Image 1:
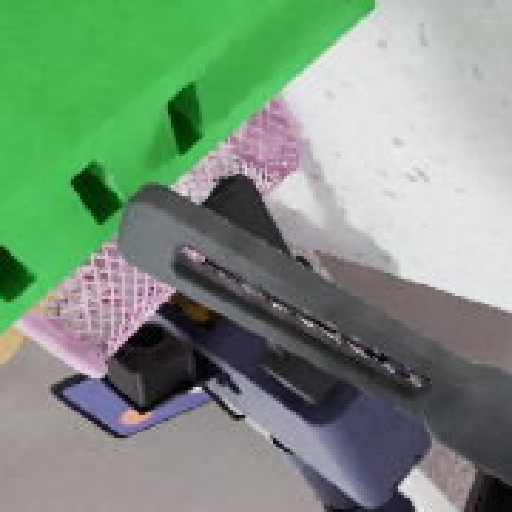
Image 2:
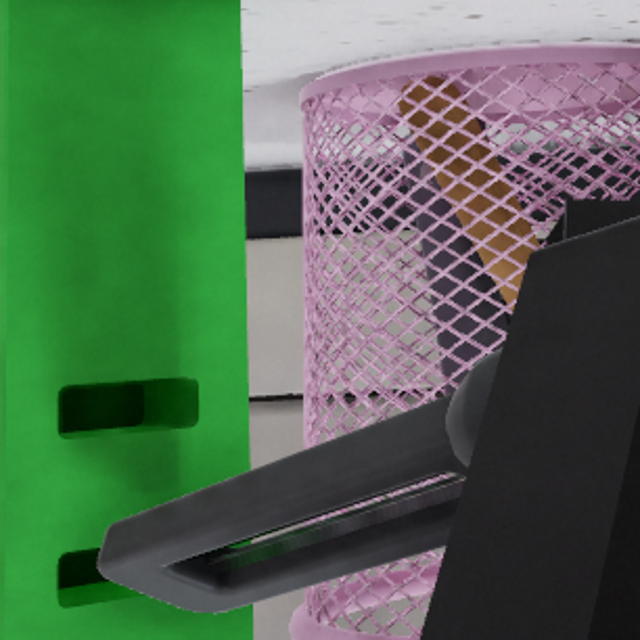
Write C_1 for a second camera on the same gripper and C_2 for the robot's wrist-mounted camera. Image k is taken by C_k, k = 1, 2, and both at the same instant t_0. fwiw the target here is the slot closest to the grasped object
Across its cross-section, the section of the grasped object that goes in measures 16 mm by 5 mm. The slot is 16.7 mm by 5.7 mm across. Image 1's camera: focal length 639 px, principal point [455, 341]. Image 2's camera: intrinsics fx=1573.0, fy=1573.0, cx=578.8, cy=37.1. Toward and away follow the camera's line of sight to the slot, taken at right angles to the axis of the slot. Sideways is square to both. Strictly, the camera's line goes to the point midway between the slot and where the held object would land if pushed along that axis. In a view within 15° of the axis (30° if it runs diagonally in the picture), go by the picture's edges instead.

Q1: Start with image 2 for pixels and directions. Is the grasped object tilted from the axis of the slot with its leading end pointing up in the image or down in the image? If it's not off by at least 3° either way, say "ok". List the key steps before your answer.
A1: Leading end at [150, 574]
50 mm back along its center line: [460, 469]
If it were straight, that would be at [417, 622]
The difference has a component of 159.3 px up in the image
At about 12.22 px/mm, that's 159.3 / 12.22 = 13.0 mm
Its tail end leans asin(13.0 / 50) = 15° that way, so its leading end points down in the image
Answer: Down
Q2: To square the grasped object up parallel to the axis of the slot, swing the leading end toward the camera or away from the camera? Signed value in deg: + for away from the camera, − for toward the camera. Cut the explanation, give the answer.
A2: 3
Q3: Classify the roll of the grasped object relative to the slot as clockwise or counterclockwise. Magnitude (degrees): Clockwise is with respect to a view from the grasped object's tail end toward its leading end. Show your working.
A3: Across its leading end, its midline runs from [143, 597] to [156, 551]
Matched to the slot, that would run from [153, 598] to [147, 550]
So it's rolled about 26° clockwise
Answer: Clockwise, 26°
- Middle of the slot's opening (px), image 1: [100, 193]
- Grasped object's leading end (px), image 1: [126, 214]
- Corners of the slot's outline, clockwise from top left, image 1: [68, 181], [101, 154], [127, 203], [99, 226]
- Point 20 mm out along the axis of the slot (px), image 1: [205, 282]
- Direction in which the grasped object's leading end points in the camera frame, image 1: [-0.83, -0.49, -0.27]
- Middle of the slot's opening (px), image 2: [131, 570]
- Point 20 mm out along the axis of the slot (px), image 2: [219, 585]
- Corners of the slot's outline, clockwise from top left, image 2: [57, 553], [200, 533], [201, 585], [57, 609]
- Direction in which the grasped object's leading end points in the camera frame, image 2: [-0.71, 0.39, 0.59]
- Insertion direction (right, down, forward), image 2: [-0.65, 0.17, 0.74]
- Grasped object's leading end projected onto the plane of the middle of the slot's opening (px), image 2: [130, 570]
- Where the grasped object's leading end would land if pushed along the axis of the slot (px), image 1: [100, 192]
